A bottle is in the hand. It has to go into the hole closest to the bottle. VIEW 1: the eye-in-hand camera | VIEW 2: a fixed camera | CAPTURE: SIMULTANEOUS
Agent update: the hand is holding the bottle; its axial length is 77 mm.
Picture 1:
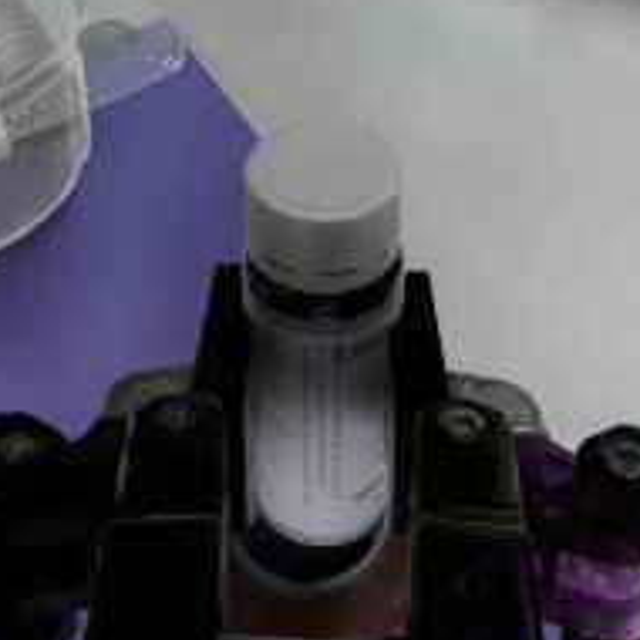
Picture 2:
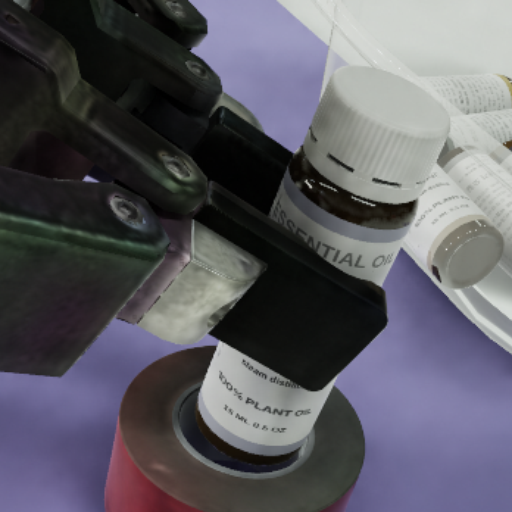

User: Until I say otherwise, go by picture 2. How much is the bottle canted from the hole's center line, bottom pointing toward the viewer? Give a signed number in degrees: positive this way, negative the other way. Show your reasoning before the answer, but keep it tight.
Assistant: Bottom at [248, 426]
50 mm back along its center line: [334, 229]
If it were straight, that would be at [302, 223]
The difference has a component of 3.9 px away from the viewer
At about 3.01 px/mm, that's 3.9 / 3.01 = 1.3 mm
Its upper end leans asin(1.3 / 50) = 1° that way, so its bottom points toward the viewer
Final answer: +1
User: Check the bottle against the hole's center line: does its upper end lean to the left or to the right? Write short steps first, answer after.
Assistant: Bottom at [248, 426]
50 mm back along its center line: [334, 229]
If it were straight, that would be at [302, 223]
The difference has a component of 32.7 px to the right
At about 5.71 px/mm, that's 32.7 / 5.71 = 5.7 mm
Its upper end leans asin(5.7 / 50) = 7° that way, so its bottom points to the left
Final answer: Right
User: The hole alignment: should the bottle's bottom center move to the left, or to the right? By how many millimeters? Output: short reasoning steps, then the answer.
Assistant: Bottom at [248, 426], hole at [243, 425]
Gap along the axis ≈ 2.2 mm
Pushed straight in, it lands at [246, 433]
Its miss has a component of 4.7 px to the right
Scale that way ≈ 4.88 px/mm
Offset = 4.7 / 4.88 = 1.0 mm
Final answer: Left, 1.0 mm
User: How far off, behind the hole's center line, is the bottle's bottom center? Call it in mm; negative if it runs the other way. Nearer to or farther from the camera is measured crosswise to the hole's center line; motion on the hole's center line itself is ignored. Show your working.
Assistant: Picture 2: bottom at [248, 426], hole at [243, 425]
Picture 1: bottom at [322, 496], hole at [308, 505]
Let g be the gap along the axis, d the offset away from picture 2's camera, and s the offset to the right in picture 2
s ≈ 1.0 mm
In picture 2 it looks 0.1 mm out along the axis: 0.73 g + 0.68 d = 0.1
In picture 1 it looks 2.4 mm across the axis (right is positive): -0.99 d + 0.16 s = 2.4
Solving: g = 2.2 mm, d = -2.3 mm
Final answer: -2.3
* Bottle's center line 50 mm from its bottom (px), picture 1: [322, 302]
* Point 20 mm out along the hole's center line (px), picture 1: [309, 449]
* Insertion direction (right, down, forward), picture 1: [0.00, 0.72, 0.70]
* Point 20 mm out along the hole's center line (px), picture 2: [263, 352]
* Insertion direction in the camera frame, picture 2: [-0.25, 0.75, 0.61]
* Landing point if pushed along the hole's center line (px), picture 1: [322, 502]
